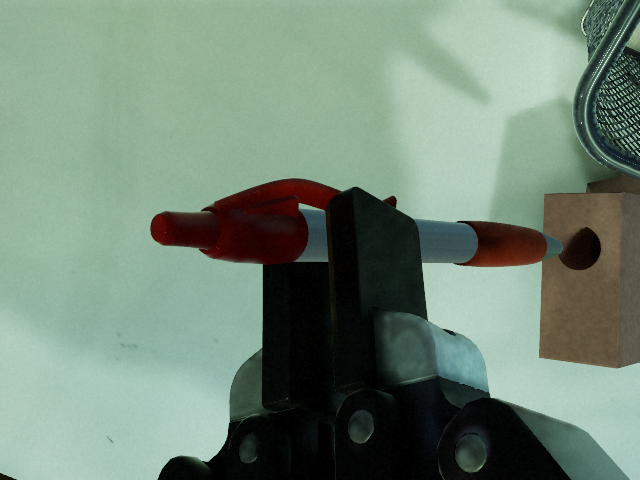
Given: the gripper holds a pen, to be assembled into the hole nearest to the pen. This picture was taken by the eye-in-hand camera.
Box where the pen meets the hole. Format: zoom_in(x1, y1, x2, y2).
zoom_in(430, 160, 640, 370)
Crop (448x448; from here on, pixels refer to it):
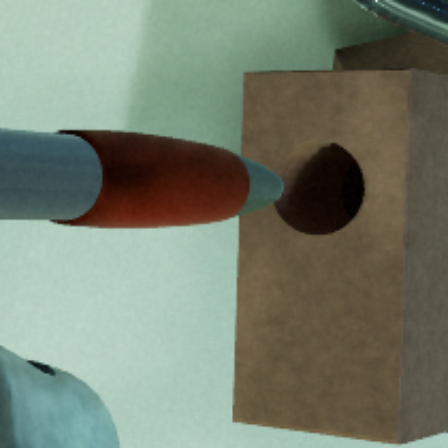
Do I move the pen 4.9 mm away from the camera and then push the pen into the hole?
Yes. It's already straight, so go ahead.
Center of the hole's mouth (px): (316, 187)
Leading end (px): (269, 187)
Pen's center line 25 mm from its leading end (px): (187, 183)
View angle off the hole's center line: 22°
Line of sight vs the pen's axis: 24°
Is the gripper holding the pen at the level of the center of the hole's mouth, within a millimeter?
No
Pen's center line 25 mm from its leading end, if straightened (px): (187, 183)
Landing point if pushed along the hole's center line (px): (347, 191)
